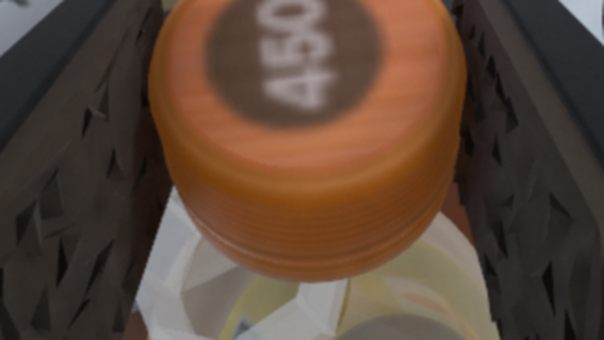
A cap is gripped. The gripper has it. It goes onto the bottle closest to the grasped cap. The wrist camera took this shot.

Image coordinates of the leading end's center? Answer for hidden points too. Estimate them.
[314, 145]
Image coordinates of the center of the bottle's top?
[224, 241]
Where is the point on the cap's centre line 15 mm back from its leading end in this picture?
[308, 70]
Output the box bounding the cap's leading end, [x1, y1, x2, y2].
[175, 35, 452, 284]
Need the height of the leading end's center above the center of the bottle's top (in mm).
11 mm
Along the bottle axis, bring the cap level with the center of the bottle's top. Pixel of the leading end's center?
[334, 182]
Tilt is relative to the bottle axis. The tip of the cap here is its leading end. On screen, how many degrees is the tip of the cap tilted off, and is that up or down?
3°, down
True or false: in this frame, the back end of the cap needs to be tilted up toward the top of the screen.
False
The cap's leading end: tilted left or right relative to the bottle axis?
Left
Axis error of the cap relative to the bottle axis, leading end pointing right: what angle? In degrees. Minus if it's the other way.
-11
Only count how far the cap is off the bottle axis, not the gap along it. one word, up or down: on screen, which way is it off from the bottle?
up
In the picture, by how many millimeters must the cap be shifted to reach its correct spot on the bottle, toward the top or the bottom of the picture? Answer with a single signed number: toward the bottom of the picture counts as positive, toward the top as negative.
+6 mm
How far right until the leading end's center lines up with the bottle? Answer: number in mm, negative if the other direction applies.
-14
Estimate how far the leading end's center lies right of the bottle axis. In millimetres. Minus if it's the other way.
+14
